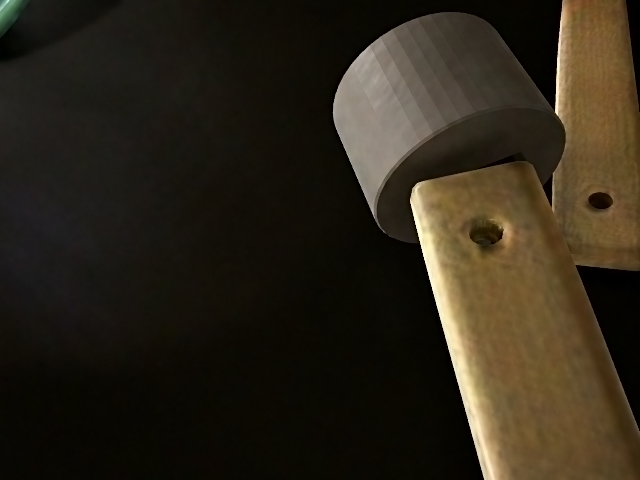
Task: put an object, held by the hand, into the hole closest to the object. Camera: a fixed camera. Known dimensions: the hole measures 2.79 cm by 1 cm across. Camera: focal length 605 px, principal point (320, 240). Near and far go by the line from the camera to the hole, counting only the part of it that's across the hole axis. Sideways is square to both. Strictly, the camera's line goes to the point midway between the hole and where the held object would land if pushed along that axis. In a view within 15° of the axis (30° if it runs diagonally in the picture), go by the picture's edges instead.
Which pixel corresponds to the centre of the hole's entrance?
(470, 183)
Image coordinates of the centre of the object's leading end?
(467, 177)
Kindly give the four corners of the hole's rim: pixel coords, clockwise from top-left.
(412, 193), (528, 148), (525, 174), (416, 216)
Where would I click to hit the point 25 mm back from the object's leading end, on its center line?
(500, 282)
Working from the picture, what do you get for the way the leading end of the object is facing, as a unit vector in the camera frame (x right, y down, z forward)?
[-0.12, -0.84, 0.53]
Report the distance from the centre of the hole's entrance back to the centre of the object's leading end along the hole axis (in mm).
6.6
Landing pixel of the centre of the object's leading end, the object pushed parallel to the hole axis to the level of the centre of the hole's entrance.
(455, 154)
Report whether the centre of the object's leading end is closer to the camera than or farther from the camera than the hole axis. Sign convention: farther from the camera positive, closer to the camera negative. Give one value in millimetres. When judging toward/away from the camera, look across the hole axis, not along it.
-13.6
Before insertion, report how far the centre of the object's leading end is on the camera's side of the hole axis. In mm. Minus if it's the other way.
+13.6
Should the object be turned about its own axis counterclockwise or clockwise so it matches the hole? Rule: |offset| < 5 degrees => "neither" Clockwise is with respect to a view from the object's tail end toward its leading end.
neither
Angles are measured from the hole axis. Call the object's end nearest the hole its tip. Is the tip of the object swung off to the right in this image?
Yes.
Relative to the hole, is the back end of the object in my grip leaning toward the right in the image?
No
